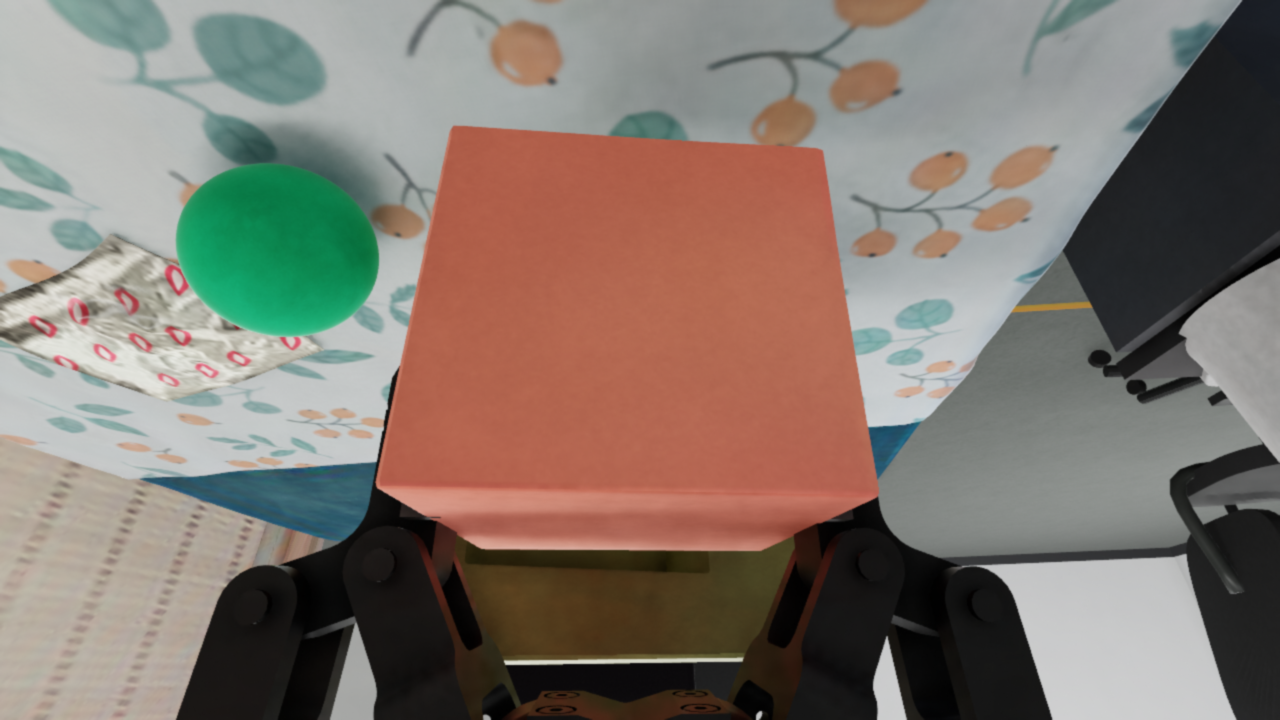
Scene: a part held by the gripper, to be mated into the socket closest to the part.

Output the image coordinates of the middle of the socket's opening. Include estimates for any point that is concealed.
(598, 454)
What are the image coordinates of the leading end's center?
(624, 421)
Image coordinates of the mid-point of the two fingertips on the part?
(630, 348)
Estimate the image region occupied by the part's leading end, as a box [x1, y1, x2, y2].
[479, 310, 762, 551]
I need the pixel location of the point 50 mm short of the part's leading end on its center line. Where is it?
(638, 337)
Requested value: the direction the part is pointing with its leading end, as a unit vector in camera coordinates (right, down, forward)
[-0.08, 0.43, 0.90]
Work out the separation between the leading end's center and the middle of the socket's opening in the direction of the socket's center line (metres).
0.0268 m
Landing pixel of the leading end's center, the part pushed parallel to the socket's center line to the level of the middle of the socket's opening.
(597, 454)
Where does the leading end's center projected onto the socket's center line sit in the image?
(626, 422)
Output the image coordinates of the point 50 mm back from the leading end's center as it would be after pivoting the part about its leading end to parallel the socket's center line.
(705, 326)
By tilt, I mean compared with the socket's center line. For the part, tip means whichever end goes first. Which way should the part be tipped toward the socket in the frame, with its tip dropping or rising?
dropping
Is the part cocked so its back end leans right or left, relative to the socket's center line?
Left
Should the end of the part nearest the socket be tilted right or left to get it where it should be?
left
